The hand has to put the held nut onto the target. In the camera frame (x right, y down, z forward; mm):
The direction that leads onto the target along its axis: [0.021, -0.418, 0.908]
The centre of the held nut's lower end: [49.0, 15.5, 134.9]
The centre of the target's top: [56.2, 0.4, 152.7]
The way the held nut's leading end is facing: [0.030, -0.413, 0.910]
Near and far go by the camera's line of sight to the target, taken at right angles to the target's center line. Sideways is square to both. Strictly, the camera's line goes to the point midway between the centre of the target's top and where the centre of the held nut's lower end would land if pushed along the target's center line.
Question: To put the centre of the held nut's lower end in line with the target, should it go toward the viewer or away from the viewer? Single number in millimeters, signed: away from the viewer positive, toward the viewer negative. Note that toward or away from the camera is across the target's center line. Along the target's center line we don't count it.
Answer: -1.1
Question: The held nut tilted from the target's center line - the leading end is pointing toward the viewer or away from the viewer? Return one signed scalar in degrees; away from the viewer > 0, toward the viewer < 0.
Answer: +1
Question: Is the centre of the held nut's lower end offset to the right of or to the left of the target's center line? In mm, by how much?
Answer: 9.2 mm left
